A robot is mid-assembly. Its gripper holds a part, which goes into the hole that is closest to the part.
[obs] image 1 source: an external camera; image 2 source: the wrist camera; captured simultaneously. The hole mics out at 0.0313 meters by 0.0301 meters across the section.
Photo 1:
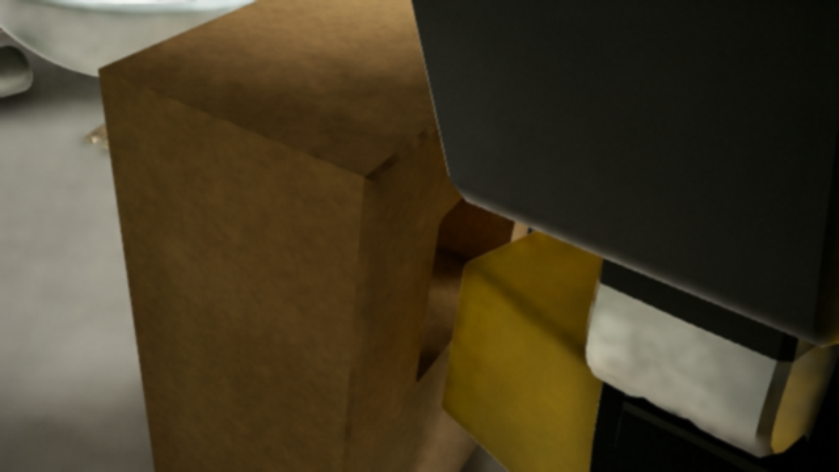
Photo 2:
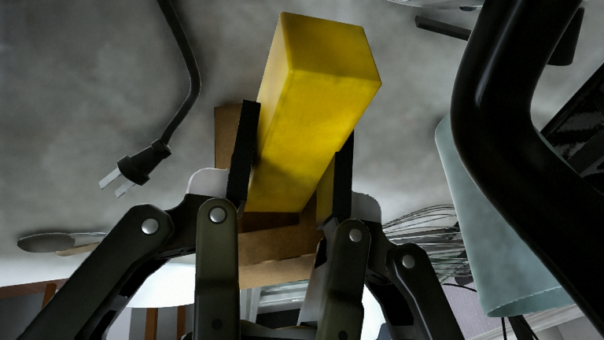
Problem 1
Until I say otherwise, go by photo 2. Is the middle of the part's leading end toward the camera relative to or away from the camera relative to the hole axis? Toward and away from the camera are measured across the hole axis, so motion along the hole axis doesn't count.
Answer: Away
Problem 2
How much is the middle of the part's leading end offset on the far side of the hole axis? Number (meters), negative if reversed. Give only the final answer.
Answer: 0.0012
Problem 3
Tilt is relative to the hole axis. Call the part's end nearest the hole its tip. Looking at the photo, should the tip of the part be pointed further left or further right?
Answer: It should be pointed further right.
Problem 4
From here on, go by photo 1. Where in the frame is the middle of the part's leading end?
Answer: (520, 302)
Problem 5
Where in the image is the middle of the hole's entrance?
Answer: (476, 253)
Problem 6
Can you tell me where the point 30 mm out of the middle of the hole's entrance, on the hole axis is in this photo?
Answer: (670, 334)
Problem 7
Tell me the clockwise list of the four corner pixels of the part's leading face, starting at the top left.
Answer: (460, 261), (603, 195), (566, 333), (437, 408)
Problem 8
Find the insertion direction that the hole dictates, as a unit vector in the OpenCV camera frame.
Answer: [-0.87, -0.37, 0.34]
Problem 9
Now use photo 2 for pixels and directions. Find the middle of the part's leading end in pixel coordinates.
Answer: (269, 187)
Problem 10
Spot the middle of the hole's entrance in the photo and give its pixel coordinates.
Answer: (264, 201)
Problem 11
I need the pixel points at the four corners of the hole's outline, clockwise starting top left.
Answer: (232, 180), (292, 171), (300, 224), (234, 234)
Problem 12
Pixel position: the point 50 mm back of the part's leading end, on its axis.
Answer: (299, 118)
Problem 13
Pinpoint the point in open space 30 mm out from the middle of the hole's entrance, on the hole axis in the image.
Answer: (253, 168)
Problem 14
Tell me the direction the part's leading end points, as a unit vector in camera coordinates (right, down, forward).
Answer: [-0.29, 0.54, 0.79]
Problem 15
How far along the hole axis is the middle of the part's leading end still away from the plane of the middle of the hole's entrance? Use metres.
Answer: 0.0094 m
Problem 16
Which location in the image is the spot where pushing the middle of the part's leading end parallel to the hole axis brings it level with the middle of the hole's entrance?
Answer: (272, 196)
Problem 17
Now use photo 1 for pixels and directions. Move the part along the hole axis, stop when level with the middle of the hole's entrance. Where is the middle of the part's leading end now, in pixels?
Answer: (462, 276)
